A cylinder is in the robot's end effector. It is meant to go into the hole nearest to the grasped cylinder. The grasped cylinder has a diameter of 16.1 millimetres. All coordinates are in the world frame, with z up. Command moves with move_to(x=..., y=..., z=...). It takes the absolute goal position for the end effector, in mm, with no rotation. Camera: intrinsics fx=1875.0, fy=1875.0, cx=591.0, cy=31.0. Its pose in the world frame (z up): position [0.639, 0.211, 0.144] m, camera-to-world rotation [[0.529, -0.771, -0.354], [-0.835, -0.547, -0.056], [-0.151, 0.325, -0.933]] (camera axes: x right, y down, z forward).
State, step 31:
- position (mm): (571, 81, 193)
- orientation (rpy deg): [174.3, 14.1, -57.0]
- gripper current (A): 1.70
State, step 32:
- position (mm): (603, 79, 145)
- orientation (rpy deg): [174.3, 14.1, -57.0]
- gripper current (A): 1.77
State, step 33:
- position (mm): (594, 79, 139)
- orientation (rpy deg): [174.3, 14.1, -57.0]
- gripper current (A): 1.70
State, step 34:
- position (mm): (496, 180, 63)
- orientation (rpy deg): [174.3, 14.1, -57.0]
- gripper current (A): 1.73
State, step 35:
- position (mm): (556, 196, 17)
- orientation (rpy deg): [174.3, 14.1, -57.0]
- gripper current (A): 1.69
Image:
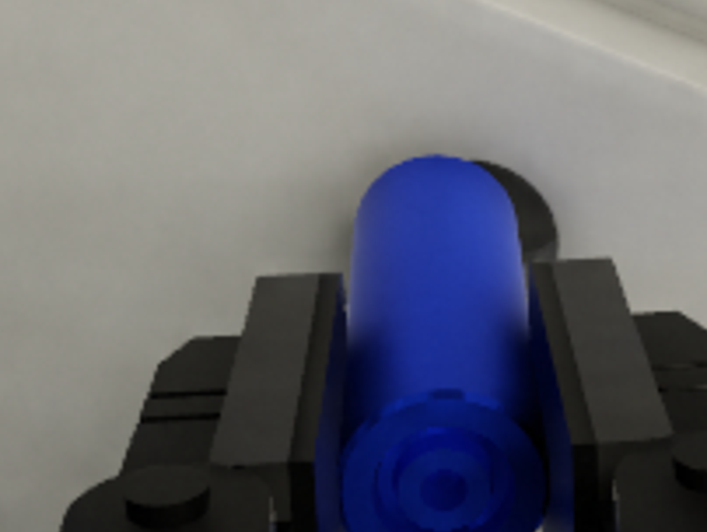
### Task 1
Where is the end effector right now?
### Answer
(556, 196, 17)

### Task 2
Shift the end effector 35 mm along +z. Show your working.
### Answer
Now at (556, 196, 17)
Move by (0, 0, 35)
x: 556 + 0 = 556
y: 196 + 0 = 196
z: 17 + 35 = 52
So: move_to(x=556, y=196, z=52)

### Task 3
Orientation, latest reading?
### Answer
[174.3, 14.1, -57.0]

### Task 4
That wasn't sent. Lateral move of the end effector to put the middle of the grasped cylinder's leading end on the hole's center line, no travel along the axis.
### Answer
move_to(x=556, y=192, z=17)
